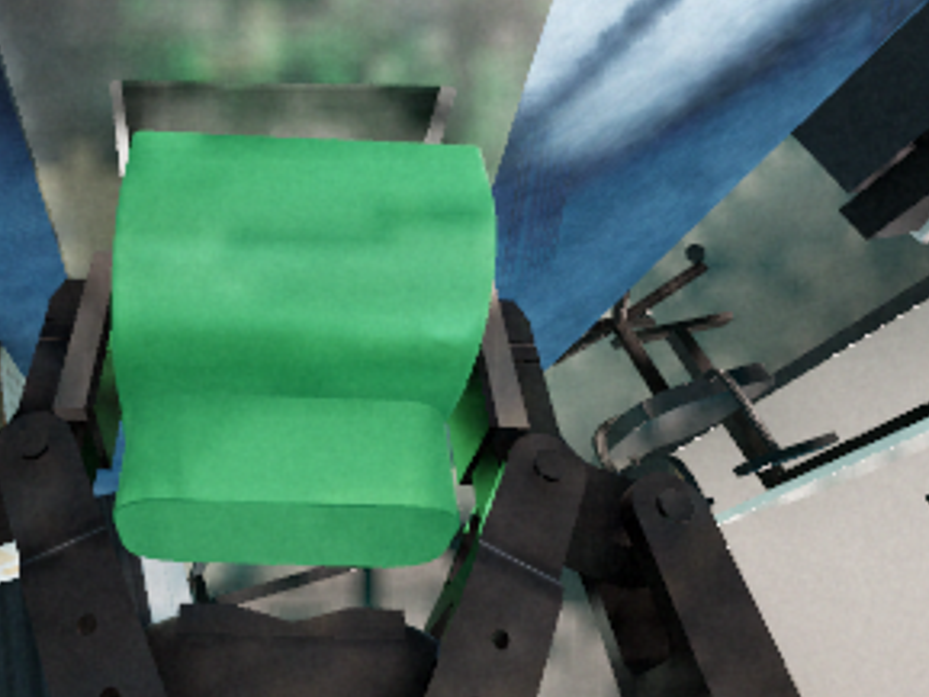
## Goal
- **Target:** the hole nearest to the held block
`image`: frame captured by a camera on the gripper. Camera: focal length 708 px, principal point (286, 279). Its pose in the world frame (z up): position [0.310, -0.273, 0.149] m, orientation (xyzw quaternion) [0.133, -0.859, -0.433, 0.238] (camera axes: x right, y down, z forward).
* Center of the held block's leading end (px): (291, 248)
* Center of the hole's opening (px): (273, 205)
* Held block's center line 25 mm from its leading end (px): (290, 341)
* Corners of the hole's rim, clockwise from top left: (93, 79), (456, 86), (405, 296), (137, 294)
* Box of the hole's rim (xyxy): [93, 79, 456, 296]
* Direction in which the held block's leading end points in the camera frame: [0.01, -0.76, 0.65]
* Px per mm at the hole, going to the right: 4.5
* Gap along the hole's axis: 9.2 mm
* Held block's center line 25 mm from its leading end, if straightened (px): (292, 341)
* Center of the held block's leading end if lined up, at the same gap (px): (273, 234)
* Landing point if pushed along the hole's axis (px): (290, 219)
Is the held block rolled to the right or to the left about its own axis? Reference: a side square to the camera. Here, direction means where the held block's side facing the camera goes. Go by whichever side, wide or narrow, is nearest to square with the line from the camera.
Right
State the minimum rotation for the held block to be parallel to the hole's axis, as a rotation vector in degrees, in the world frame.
[0, -1, 0]
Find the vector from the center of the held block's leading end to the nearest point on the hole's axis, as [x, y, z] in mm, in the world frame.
[5.0, -2.4, -1.7]
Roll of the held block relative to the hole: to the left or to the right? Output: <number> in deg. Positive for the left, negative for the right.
-1
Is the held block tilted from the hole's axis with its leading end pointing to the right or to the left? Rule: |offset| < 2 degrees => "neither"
neither
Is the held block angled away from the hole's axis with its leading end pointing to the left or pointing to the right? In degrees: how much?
Right, 1 degree
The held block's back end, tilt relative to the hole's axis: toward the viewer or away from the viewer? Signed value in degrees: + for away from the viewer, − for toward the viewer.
0
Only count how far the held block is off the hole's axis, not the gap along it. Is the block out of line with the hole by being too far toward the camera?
No
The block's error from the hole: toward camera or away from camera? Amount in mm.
Away from camera, 4.5 mm.
